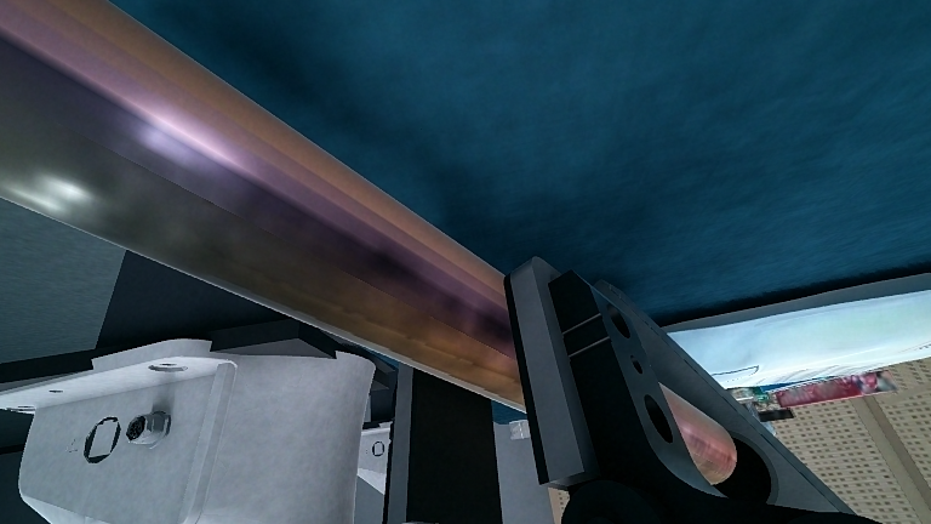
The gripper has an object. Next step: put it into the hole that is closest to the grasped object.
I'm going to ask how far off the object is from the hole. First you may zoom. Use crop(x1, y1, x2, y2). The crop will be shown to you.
crop(640, 314, 850, 524)
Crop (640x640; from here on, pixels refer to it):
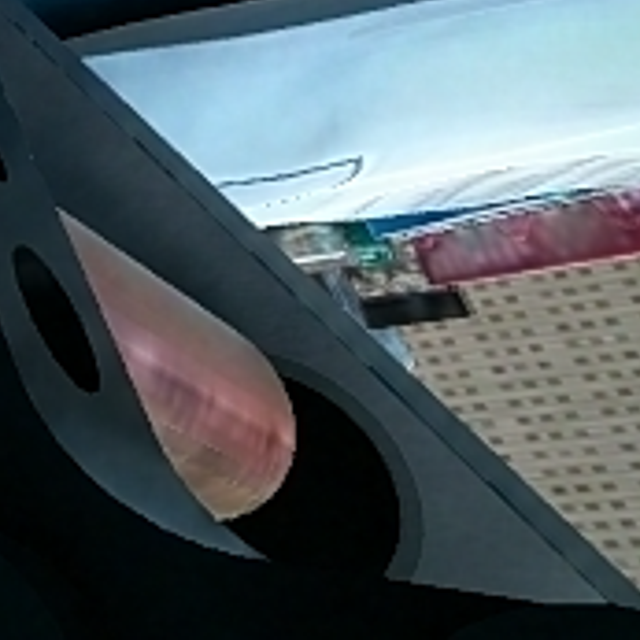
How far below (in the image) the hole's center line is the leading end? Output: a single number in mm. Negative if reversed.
-7.7
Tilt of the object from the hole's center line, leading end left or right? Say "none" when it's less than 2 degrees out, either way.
right
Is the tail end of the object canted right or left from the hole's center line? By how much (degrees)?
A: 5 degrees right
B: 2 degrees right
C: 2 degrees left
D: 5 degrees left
D
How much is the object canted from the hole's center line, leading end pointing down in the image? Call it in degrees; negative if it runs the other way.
14
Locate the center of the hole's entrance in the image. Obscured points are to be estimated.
[266, 482]
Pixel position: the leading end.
[188, 414]
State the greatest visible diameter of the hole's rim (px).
279
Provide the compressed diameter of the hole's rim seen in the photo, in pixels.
206
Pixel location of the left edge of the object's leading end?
[89, 410]
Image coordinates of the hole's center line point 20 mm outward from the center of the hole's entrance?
[235, 503]
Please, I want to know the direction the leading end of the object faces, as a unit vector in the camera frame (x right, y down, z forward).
[0.70, 0.47, 0.54]
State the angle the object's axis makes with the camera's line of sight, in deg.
19
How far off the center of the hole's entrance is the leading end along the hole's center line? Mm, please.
Hard to tell when looking along the axis: roughly 4 to 24 mm. A side view would settle it.
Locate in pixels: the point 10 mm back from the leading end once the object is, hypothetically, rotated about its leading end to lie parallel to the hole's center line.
[169, 420]
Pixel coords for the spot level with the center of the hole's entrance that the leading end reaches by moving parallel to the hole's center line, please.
[200, 410]
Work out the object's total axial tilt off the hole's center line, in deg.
15
